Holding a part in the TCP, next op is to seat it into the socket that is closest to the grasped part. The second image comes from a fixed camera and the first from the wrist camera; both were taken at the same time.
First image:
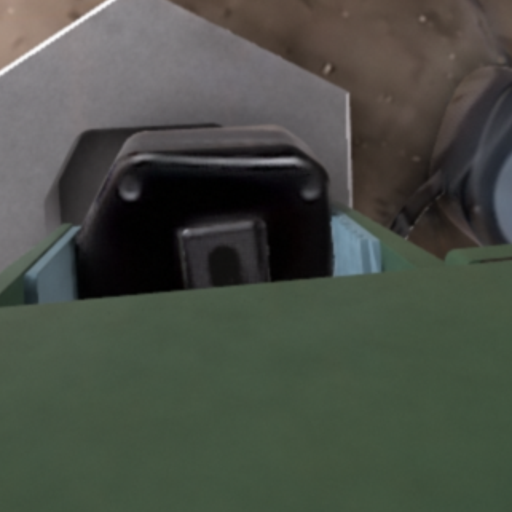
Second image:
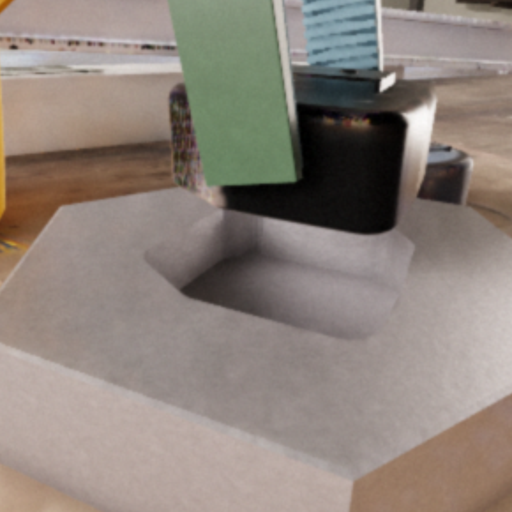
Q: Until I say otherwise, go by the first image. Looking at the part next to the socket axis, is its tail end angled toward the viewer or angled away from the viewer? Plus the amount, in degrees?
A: 0.4° toward
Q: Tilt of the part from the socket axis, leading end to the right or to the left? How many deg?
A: 0.1° right
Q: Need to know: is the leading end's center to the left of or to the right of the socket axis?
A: right
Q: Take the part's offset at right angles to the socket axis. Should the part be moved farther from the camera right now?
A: Yes
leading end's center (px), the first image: [204, 229]
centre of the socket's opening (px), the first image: [149, 222]
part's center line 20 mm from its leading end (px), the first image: [206, 259]
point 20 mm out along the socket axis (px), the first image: [144, 249]
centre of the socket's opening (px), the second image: [284, 252]
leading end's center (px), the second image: [303, 183]
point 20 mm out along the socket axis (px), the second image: [288, 185]
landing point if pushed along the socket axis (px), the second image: [300, 229]
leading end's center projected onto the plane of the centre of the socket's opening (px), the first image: [203, 211]
